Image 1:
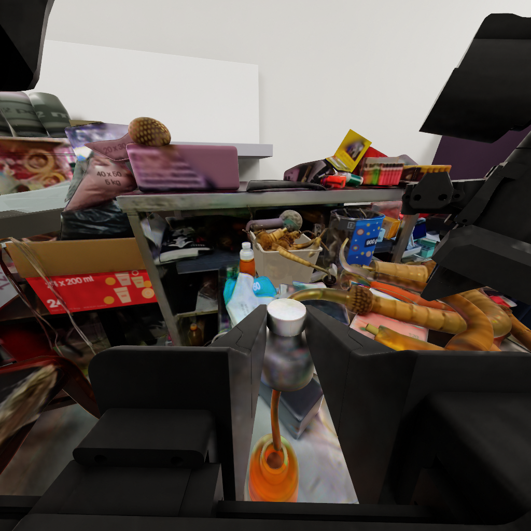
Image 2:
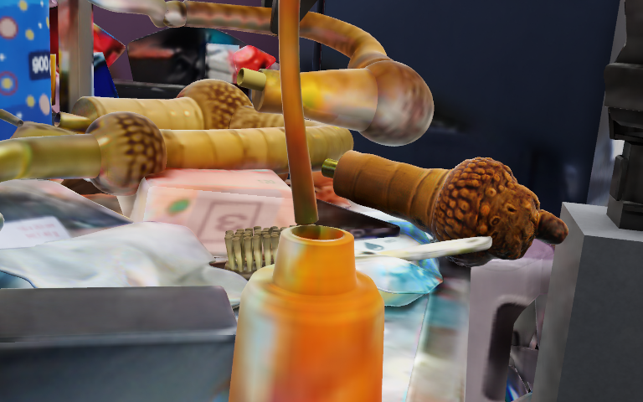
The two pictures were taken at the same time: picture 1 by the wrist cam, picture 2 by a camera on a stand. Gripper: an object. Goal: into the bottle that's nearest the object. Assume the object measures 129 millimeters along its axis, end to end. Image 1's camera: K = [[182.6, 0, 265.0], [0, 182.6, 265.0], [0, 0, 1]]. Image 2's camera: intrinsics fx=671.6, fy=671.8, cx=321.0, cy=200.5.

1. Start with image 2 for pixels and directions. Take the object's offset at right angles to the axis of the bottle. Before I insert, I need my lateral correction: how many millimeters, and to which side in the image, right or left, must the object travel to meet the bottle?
3.3 mm, right

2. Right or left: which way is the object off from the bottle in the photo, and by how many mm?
Left, 3.3 mm

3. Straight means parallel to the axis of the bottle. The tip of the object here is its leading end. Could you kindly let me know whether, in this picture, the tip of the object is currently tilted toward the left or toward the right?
The tip is tilted toward the right.

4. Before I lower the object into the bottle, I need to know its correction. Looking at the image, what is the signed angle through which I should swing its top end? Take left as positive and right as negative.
-7°

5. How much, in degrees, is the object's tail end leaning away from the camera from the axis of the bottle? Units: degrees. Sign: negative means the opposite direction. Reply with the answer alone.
4

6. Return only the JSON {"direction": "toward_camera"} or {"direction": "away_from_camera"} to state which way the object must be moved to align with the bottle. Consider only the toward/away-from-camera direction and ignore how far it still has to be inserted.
{"direction": "toward_camera"}

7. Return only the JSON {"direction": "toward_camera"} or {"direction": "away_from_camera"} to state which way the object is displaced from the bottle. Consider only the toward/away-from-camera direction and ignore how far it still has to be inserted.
{"direction": "away_from_camera"}

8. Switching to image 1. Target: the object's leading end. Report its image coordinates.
(277, 446)

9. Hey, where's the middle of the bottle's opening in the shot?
(274, 455)

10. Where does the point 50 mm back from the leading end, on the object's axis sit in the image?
(279, 403)

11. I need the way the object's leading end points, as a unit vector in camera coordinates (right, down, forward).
[-0.01, 0.94, 0.34]

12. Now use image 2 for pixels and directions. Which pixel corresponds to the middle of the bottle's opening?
(317, 232)

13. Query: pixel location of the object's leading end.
(306, 223)

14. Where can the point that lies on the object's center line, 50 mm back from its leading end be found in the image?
(296, 45)

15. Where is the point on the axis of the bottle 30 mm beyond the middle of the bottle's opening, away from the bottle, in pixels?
(325, 126)

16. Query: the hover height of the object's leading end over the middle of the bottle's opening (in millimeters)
1.2 mm

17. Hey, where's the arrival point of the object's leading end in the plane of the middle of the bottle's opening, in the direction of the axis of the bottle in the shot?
(306, 227)

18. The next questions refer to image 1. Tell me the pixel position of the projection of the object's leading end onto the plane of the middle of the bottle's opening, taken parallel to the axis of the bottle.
(277, 446)

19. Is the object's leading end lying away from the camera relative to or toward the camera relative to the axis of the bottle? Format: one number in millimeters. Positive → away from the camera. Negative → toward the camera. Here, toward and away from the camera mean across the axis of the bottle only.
5.0

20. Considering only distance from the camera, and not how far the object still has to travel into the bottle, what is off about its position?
It is too far from the camera
